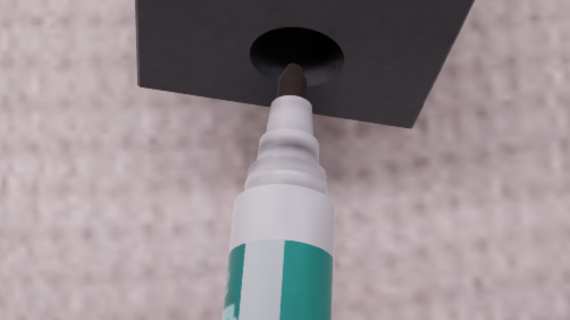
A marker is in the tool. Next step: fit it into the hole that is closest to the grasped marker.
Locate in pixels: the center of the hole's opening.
[296, 58]
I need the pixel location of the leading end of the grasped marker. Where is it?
[294, 65]
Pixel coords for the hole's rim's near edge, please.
[300, 27]
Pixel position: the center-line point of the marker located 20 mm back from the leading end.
[287, 168]
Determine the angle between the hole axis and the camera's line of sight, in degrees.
52°
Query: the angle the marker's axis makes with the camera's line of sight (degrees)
55°
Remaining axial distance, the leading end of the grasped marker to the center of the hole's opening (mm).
2 mm
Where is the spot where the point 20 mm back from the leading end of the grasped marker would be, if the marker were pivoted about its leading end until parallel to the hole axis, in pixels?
[283, 165]
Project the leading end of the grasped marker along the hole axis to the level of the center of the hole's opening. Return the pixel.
[295, 55]
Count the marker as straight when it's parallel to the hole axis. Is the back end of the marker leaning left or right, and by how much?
Right, 2°
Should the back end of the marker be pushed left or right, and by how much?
Left, 2°
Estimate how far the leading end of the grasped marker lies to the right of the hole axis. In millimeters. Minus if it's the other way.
0
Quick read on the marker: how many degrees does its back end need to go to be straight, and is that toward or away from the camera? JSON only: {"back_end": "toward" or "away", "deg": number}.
{"back_end": "toward", "deg": 2}
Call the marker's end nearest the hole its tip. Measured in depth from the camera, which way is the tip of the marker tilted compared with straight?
Toward the camera
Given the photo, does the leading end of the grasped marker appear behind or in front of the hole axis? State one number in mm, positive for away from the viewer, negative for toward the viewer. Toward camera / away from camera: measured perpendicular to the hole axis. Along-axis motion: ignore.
-1
